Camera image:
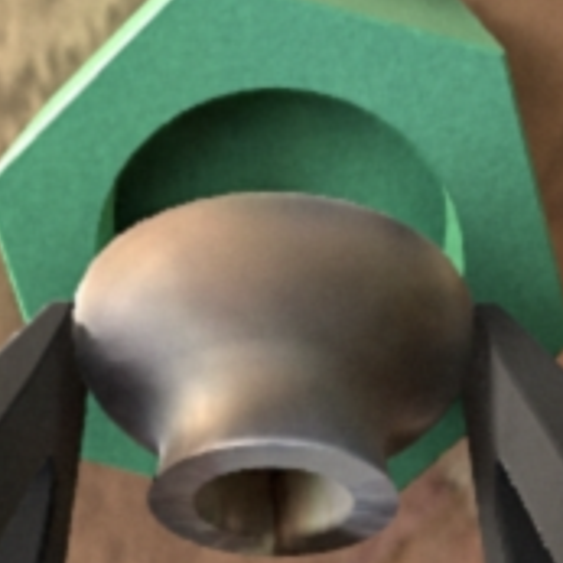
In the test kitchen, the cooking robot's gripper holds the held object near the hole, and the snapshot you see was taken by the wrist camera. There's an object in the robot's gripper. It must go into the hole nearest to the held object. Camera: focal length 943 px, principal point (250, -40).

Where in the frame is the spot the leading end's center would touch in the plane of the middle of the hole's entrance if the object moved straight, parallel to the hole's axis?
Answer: (274, 261)
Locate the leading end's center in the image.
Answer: (273, 307)
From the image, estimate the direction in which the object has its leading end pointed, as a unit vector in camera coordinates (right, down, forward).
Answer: [0.02, -0.60, 0.80]
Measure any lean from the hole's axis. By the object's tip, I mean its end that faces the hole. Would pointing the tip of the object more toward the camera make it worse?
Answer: Yes
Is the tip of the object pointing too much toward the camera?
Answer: Yes
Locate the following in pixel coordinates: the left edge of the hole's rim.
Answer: (94, 256)
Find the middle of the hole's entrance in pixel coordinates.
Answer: (277, 265)
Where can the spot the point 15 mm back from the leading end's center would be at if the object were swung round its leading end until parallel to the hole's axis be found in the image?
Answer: (269, 390)
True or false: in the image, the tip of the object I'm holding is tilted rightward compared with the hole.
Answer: False
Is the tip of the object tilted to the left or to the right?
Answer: The tip is tilted to the left.
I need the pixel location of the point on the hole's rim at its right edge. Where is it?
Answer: (463, 274)
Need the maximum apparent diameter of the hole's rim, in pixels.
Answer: 370
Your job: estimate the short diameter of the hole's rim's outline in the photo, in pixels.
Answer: 343
